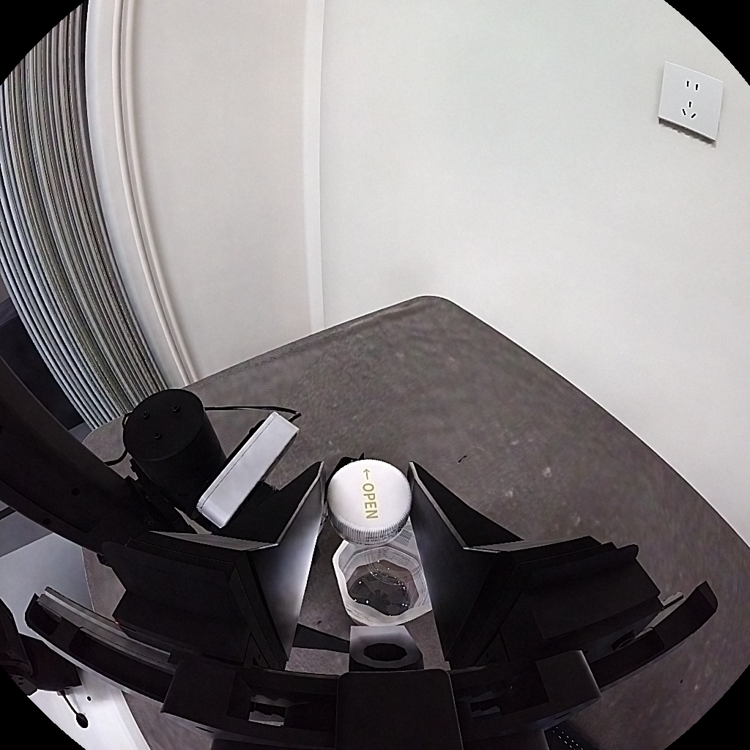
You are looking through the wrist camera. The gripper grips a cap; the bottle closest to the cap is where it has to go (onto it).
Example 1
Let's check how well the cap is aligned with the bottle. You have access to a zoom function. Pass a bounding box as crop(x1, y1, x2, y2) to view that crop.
crop(260, 420, 450, 610)
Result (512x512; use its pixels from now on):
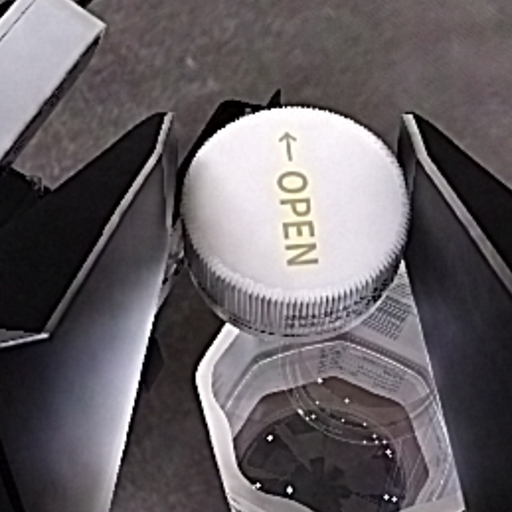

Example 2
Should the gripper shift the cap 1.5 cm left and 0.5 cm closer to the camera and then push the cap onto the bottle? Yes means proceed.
No. That move goes the wrong way. Swing the cap's tail end 4° closer to the camera, pivoting on its leading end. Shift the cap 1.5 cm right and 0.5 cm closer to the camera. Then push it straight on.
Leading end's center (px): (292, 247)
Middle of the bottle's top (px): (379, 334)
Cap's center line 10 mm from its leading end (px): (295, 214)
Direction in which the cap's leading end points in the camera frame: [-0.06, 0.77, 0.64]
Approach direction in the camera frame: [-0.03, 0.73, 0.68]
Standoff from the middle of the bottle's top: 1.7 cm
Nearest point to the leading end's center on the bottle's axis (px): (392, 297)
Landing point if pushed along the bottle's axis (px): (290, 288)
